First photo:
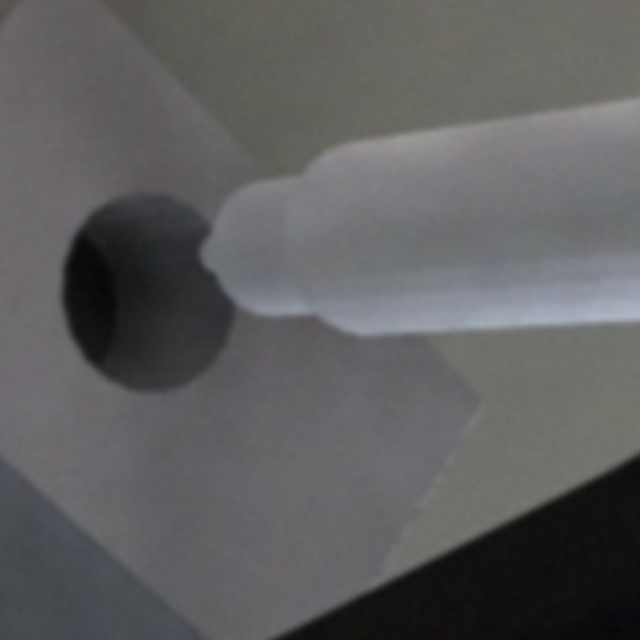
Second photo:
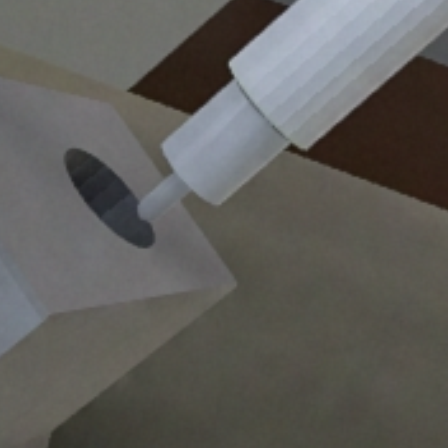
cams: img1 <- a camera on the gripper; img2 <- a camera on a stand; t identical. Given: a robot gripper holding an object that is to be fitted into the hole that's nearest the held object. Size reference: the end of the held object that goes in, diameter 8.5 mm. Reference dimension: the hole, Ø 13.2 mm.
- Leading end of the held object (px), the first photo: (209,254)
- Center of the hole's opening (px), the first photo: (151,292)
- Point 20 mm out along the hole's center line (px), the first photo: (332,269)
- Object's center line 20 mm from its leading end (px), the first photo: (384,236)
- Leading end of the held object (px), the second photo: (141,217)
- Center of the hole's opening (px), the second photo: (110,197)
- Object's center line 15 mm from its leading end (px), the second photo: (247,124)
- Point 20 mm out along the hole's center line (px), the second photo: (254,80)
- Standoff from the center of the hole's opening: 1.8 mm
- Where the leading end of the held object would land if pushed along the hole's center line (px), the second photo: (128,228)
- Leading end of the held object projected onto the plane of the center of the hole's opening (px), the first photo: (193,257)

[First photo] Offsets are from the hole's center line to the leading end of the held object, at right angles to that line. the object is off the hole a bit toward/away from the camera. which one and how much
away, 3.7 mm

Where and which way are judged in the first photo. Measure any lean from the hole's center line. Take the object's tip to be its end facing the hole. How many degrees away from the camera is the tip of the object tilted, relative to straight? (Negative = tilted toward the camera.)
2.4°

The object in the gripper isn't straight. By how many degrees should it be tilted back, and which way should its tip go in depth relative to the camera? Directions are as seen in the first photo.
2.4°, tip toward the camera

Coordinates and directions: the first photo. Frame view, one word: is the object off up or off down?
up

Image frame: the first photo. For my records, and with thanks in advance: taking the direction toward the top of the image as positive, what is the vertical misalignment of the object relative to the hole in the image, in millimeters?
+1.9 mm
